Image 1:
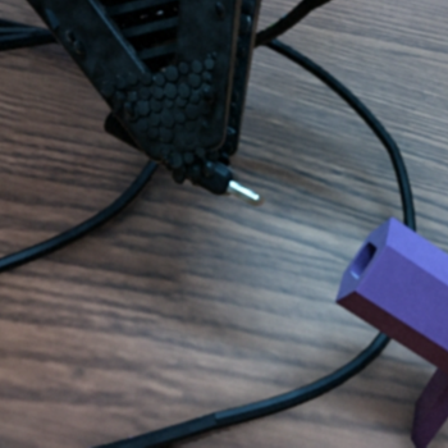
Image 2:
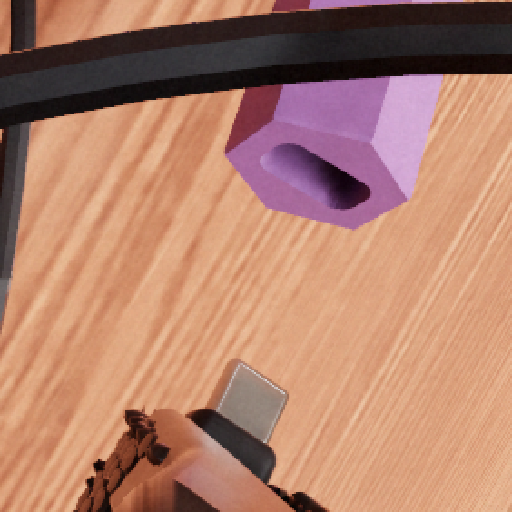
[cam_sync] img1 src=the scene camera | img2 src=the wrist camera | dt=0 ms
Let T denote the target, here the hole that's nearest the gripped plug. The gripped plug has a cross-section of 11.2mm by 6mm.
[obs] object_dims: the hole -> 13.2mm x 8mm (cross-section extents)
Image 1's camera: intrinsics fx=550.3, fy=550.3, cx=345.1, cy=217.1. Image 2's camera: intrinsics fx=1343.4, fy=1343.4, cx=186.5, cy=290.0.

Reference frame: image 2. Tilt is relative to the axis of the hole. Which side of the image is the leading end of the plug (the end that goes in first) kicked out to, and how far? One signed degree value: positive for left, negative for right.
-8°

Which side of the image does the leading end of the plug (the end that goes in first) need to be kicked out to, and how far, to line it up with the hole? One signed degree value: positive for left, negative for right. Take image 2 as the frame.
8°

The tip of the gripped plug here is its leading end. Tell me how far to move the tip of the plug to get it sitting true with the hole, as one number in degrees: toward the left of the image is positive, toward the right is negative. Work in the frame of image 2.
8°

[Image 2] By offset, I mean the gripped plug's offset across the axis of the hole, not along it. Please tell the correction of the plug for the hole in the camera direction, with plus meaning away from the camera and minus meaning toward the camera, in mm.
-2 mm
